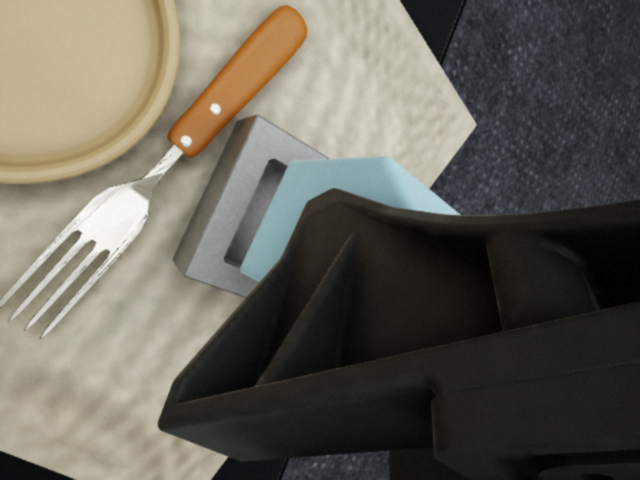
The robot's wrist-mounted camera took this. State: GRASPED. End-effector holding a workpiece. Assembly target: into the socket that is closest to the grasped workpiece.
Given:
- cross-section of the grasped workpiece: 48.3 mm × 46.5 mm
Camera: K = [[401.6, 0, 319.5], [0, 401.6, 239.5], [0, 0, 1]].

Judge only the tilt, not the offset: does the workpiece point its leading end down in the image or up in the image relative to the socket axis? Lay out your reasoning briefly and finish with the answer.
Leading end at [308, 238]
10 mm back along its center line: [321, 241]
If it were straight, that would be at [319, 242]
The difference has a component of 1.7 px up in the image
At about 2.53 px/mm, that's 1.7 / 2.53 = 0.7 mm
Its tail end leans asin(0.7 / 10) = 4° that way, so its leading end points down in the image
=> Down

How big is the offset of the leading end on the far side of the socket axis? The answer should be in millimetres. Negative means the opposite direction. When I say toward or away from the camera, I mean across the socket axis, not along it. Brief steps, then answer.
Leading end at [308, 238], socket at [292, 230]
Gap along the axis ≈ 24.4 mm
Pushed straight in, it lands at [286, 229]
Its miss has a component of 6.3 px towards the camera
Scale that way ≈ 1.94 px/mm
Offset = 6.3 / 1.94 = 3.2 mm
=> -3.2

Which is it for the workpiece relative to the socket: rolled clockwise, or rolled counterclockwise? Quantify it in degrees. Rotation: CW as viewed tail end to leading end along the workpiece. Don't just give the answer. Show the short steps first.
Across its leading end, its midline runs from [284, 291] to [331, 186]
Matched to the socket, that would run from [286, 291] to [329, 185]
So it's rolled about 2° clockwise
=> Clockwise, 2 deg

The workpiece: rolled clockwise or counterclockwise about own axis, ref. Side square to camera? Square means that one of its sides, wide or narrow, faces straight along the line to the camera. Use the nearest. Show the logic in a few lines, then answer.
Across its leading end, its midline runs from [284, 291] to [331, 186]
Square to the camera, that would run from [294, 293] to [322, 182]
So it's rolled about 12° clockwise
=> Clockwise

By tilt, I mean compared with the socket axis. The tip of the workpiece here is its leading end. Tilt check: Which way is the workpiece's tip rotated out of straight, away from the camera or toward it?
The tip is rotated 6° toward the camera.

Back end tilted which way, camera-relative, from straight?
Away from the camera.

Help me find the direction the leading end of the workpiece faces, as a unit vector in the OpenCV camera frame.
[-0.56, -0.14, 0.82]
